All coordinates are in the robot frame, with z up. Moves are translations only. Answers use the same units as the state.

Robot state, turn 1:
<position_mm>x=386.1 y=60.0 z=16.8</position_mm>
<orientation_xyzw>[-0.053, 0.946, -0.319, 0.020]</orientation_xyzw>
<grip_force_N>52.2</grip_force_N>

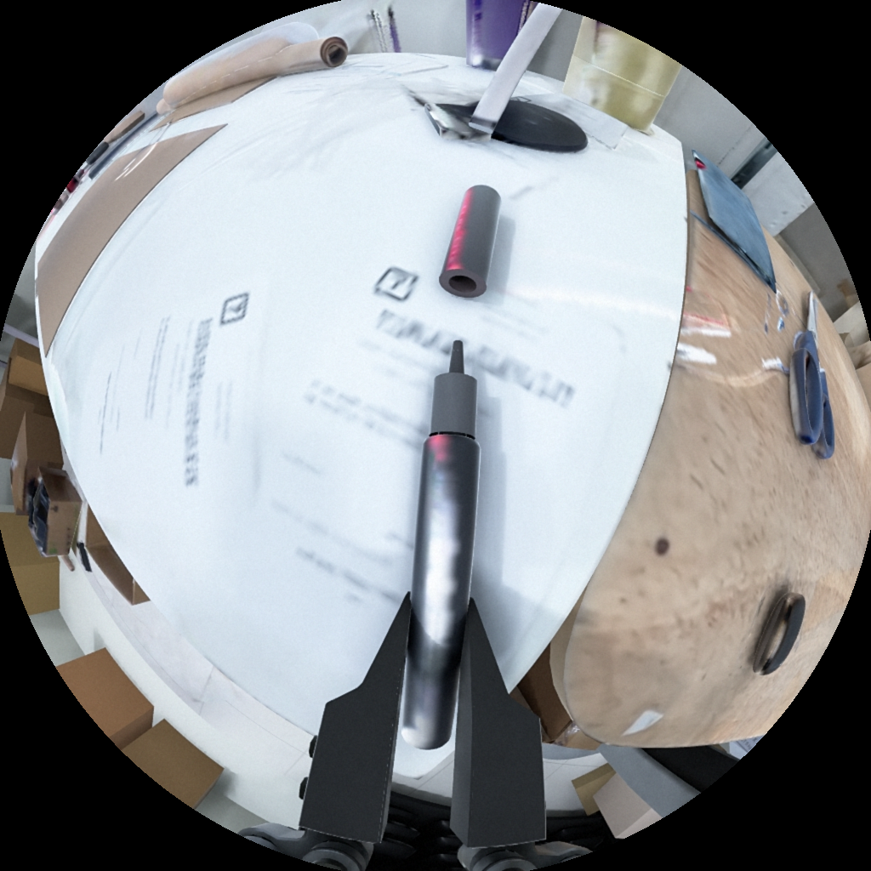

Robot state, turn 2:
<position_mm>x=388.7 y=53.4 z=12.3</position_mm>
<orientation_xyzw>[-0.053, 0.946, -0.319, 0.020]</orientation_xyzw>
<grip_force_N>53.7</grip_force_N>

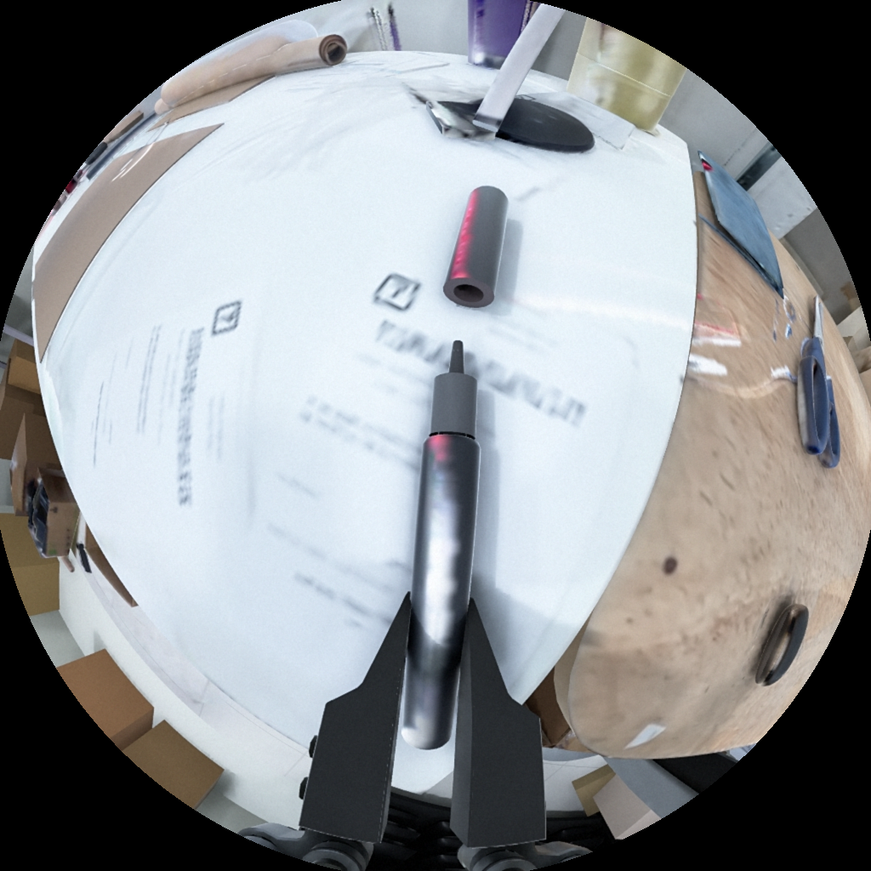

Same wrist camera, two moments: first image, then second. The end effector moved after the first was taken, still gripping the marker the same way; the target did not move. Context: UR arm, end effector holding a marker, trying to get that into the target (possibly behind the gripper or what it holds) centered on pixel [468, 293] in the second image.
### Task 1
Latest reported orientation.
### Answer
[-0.053, 0.946, -0.319, 0.020]
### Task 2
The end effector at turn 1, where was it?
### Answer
x=386.1 y=60.0 z=16.8
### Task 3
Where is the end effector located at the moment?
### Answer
x=388.7 y=53.4 z=12.3
